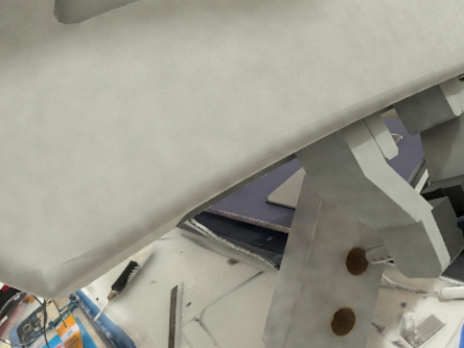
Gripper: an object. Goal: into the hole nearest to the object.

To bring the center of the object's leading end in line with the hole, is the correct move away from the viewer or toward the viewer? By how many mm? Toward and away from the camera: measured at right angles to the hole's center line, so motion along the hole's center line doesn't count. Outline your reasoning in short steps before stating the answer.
Leading end at (371, 255), hole at (357, 261)
Gap along the axis ≈ 9.3 mm
Pushed straight in, it lands at (358, 256)
Its miss has a component of 0.6 px away from the viewer
Scale that way ≈ 1.79 px/mm
Offset = 0.6 / 1.79 = 0.3 mm
Answer: toward, 0.3 mm
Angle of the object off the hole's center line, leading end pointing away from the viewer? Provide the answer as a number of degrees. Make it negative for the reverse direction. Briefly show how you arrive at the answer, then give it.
If it were straight, the object would be seen about 40° from end-on
It's seen about 37° from end-on
Its tail end leans 40 - 37 = 3° toward the viewer, so its leading end points away from the viewer
Answer: 3
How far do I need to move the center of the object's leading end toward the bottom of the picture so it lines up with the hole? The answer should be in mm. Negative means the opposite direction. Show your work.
Leading end at (371, 255), hole at (357, 261)
Gap along the axis ≈ 9.3 mm
Pushed straight in, it lands at (358, 256)
Its miss has a component of 5.3 px toward the top of the picture
Scale that way ≈ 2.27 px/mm
Offset = 5.3 / 2.27 = 2.3 mm
Answer: 2.3
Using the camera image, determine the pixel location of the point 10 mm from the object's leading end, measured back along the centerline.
(385, 251)
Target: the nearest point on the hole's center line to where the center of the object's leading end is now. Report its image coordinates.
(371, 261)
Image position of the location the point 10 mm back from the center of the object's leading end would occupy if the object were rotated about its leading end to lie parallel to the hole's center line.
(387, 254)
